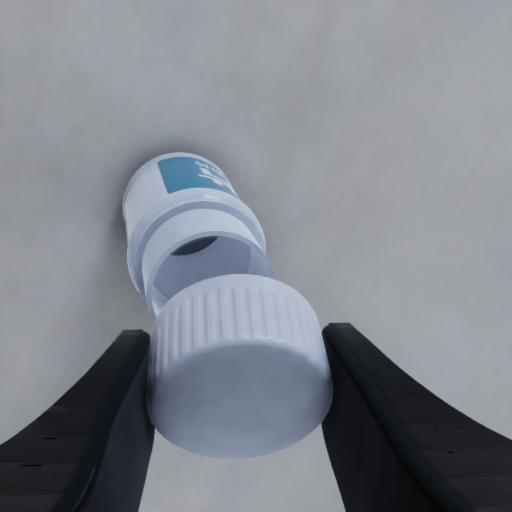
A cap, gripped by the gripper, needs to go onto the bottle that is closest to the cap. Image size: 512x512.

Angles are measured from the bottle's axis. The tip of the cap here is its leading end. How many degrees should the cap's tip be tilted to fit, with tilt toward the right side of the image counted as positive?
-11.8°

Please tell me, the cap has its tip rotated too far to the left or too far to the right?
Too far to the right.

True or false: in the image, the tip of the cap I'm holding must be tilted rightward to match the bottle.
False

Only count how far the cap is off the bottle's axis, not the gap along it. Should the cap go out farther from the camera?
No

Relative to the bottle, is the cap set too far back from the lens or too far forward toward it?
Too far back from the lens, 3.5 mm.

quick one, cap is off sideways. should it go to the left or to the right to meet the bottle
to the left

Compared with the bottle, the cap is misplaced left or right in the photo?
Right

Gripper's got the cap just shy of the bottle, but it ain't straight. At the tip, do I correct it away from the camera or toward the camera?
Away

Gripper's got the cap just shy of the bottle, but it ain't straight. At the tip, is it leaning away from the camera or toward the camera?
Toward
